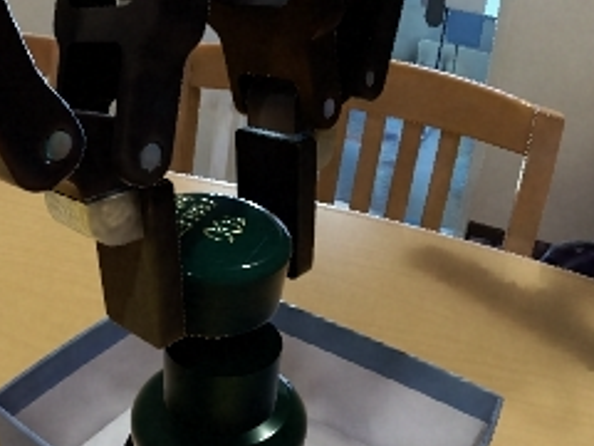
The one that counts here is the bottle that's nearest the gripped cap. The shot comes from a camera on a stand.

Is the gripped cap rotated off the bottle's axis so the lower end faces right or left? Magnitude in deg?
4° left
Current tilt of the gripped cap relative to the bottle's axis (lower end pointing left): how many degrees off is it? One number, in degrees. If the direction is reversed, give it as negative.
4
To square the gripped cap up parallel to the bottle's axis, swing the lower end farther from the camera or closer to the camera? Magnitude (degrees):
6° closer
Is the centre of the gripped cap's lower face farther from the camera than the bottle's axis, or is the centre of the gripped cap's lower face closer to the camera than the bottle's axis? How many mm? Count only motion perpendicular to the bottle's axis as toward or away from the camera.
5.6 mm farther
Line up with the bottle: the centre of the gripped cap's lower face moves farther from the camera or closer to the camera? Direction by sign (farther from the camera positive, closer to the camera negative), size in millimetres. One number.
-5.6
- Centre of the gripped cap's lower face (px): x=203, y=287
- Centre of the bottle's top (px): x=223, y=339
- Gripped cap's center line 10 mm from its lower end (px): x=207, y=255
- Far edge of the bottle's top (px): x=223, y=306
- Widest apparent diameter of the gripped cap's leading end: 155 px
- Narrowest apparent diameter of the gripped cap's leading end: 93 px
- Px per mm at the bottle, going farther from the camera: 2.2
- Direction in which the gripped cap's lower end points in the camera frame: [-0.12, 0.73, 0.68]
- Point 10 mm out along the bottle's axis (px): x=224, y=306
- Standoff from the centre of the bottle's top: 11.9 mm
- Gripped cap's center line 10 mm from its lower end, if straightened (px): x=204, y=252
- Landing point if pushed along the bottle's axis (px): x=202, y=326
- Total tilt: 7°
